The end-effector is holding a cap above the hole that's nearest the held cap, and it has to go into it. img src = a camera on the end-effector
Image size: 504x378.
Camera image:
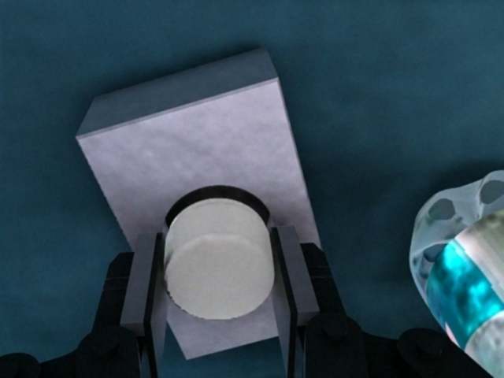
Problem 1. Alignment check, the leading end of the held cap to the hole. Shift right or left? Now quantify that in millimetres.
0 mm
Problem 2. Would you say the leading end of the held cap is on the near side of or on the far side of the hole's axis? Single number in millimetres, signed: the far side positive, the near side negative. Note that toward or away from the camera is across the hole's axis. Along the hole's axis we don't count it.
2
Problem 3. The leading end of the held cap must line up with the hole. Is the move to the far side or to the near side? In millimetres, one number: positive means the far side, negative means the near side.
-2
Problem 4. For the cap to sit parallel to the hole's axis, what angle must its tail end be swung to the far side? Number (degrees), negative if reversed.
0
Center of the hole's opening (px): (218, 233)
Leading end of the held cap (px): (218, 240)
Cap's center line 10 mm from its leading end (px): (218, 260)
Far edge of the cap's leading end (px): (220, 279)
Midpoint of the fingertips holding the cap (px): (219, 268)
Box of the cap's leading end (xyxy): [167, 197, 267, 279]
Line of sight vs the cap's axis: 36°
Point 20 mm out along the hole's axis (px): (221, 276)
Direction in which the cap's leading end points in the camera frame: [-0.08, -0.50, 0.86]
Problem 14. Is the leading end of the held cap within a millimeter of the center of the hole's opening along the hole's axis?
Yes
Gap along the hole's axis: 1 mm
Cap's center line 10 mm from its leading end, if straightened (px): (219, 261)
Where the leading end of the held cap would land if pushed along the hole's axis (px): (217, 239)
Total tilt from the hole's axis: 1°
